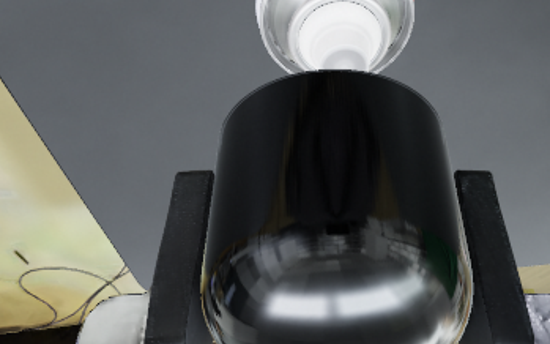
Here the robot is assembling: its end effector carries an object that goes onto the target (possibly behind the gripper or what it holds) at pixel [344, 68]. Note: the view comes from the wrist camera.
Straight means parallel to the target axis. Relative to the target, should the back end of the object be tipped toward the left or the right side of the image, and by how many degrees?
Toward the right side, 4 degrees
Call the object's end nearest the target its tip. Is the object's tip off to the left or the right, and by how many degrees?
The right, 4°
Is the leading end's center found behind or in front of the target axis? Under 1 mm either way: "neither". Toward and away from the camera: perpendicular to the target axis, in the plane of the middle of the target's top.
in front
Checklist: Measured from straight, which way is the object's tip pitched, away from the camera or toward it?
The tip is pitched 6° toward the camera.
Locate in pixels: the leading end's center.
[331, 152]
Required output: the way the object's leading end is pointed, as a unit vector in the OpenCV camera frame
[-0.01, -0.80, 0.60]
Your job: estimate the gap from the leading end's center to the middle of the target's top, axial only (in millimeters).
38.0
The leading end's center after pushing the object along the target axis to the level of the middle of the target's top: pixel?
[321, 59]
